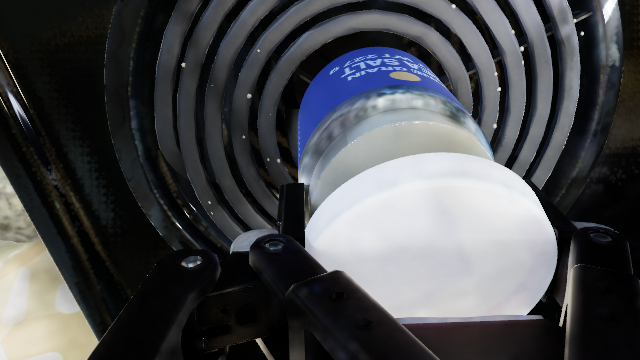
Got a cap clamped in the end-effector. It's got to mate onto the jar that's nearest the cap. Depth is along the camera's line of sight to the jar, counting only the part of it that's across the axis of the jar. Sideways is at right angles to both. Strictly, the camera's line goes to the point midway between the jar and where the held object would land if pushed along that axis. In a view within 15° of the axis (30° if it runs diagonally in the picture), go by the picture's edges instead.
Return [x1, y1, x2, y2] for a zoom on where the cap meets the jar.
[260, 20, 600, 360]
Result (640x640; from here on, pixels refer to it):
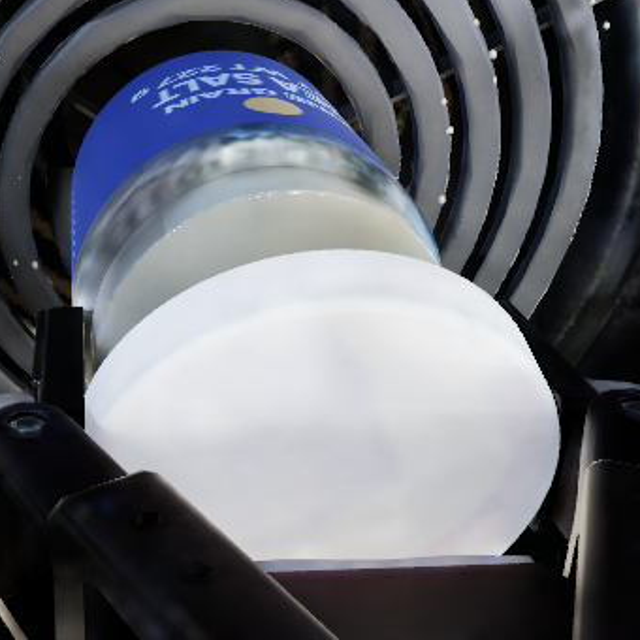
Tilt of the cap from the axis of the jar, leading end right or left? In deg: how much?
4° right
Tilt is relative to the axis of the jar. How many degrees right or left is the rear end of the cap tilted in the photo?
4° left.
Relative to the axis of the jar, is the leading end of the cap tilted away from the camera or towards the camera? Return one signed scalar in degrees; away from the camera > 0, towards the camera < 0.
-10
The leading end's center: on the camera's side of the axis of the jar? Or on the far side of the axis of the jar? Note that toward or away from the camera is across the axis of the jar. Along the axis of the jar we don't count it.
far side
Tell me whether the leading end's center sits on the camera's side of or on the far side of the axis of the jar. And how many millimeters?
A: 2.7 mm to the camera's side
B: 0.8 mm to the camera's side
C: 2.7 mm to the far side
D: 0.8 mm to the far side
C
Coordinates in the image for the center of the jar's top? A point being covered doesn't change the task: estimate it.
x=275, y=364
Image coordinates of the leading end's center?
x=301, y=437
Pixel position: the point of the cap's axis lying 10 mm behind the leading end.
x=316, y=488
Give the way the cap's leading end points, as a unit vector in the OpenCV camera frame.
[-0.04, -0.59, 0.81]
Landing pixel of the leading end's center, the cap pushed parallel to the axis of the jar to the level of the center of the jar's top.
x=278, y=378
